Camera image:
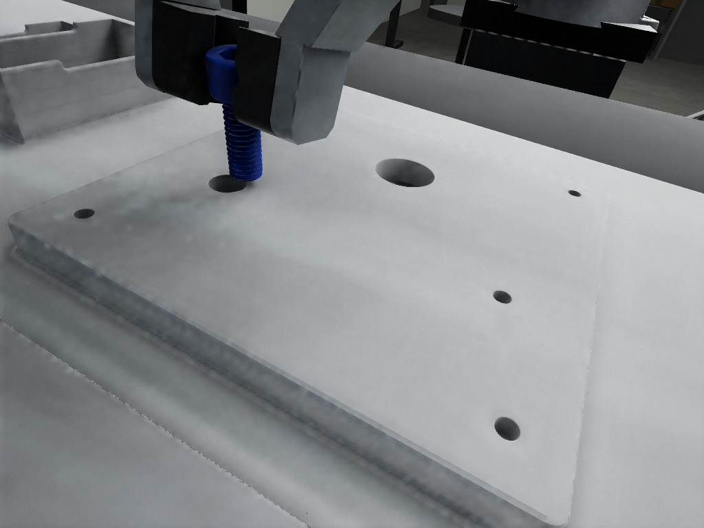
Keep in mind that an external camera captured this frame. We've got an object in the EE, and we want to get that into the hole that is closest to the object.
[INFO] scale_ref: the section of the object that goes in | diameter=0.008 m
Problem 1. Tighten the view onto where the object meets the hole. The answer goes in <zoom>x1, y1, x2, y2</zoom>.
<zoom>150, 40, 340, 230</zoom>
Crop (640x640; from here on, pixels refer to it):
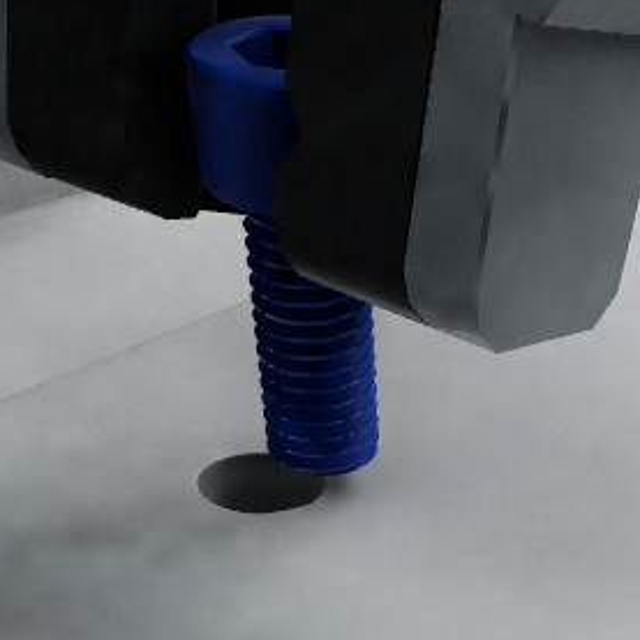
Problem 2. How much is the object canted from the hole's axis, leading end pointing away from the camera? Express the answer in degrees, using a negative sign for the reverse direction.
5
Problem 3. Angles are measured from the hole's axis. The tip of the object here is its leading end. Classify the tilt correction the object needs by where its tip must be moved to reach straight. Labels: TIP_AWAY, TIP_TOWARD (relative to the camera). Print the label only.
TIP_TOWARD
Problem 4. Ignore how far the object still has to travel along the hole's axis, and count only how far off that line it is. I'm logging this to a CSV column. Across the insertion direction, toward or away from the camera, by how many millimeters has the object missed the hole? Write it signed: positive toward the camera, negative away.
-1
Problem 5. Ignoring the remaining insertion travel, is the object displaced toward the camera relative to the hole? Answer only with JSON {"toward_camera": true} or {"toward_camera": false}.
{"toward_camera": false}
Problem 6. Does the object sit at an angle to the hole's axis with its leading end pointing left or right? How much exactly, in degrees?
3° right
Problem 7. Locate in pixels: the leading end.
(323, 447)
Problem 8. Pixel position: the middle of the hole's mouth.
(261, 481)
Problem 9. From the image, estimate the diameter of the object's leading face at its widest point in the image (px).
112
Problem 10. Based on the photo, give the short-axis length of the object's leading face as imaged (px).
60
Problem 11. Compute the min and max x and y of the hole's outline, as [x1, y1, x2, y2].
[198, 452, 323, 511]
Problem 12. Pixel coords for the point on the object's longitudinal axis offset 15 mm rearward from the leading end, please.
(308, 255)
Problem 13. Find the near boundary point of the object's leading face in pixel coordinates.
(326, 479)
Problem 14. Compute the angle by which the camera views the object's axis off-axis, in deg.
57
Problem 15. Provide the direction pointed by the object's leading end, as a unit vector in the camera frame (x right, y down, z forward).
[-0.10, 0.72, 0.69]
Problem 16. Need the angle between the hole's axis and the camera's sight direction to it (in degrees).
61
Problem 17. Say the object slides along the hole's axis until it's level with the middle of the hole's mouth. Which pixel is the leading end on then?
(324, 475)
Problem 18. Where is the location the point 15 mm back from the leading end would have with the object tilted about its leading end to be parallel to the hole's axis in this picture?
(319, 247)
